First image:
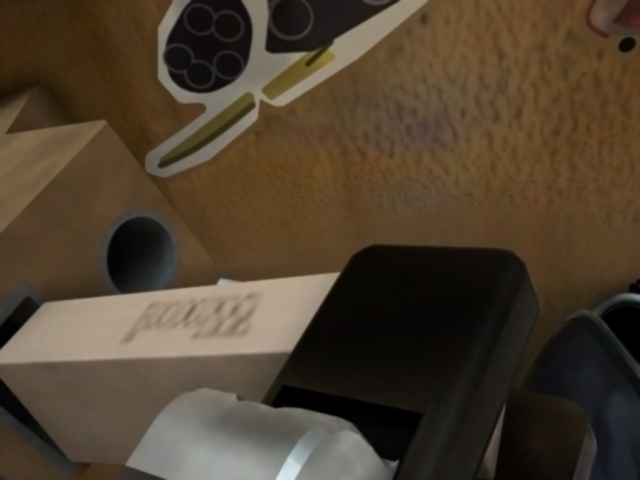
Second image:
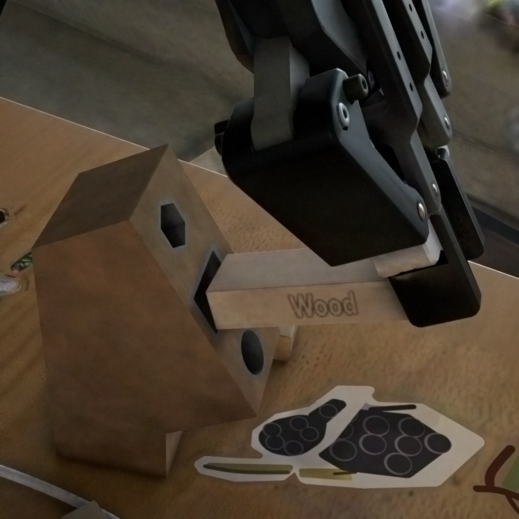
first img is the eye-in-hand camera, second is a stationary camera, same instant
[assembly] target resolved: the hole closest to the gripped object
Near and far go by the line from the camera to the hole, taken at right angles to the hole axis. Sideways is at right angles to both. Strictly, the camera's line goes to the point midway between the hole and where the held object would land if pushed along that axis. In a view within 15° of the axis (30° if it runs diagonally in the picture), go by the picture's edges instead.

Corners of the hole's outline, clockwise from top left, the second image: [212, 249], [234, 284], [216, 334], [193, 298]
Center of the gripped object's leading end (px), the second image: [221, 291]
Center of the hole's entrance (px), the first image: [46, 378]
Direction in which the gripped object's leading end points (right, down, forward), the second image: [-0.94, 0.07, 0.33]

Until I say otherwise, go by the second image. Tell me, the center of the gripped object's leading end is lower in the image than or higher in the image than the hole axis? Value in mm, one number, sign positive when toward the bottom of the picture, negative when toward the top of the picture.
0.4
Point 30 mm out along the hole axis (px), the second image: [294, 271]

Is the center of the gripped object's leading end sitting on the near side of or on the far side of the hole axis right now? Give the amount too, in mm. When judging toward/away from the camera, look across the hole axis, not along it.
Near side, 0.5 mm
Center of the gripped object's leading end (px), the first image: [57, 382]
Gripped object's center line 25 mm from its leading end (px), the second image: [293, 286]
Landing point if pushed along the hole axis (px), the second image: [214, 292]

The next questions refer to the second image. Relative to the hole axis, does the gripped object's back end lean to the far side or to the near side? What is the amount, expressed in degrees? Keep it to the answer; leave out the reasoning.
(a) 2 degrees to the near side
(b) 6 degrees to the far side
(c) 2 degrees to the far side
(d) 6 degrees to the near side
b

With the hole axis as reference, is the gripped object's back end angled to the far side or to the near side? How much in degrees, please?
Far side, 6 degrees

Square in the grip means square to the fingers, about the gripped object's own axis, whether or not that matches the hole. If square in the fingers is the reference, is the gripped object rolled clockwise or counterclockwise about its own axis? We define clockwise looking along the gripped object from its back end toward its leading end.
Clockwise

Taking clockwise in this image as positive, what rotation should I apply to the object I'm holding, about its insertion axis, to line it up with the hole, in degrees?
-8°
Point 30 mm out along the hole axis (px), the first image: [157, 405]

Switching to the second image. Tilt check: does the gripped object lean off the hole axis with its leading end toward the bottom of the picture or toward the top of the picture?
Up

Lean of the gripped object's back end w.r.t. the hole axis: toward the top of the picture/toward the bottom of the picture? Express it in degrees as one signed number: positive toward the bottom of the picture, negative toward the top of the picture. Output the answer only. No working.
10

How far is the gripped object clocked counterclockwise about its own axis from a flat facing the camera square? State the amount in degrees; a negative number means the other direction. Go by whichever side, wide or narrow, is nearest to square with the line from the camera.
31
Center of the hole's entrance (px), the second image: [214, 291]
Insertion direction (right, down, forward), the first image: [-0.78, -0.01, 0.62]
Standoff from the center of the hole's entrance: 2.7 mm
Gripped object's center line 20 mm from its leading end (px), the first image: [143, 380]
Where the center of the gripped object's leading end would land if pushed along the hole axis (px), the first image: [48, 380]
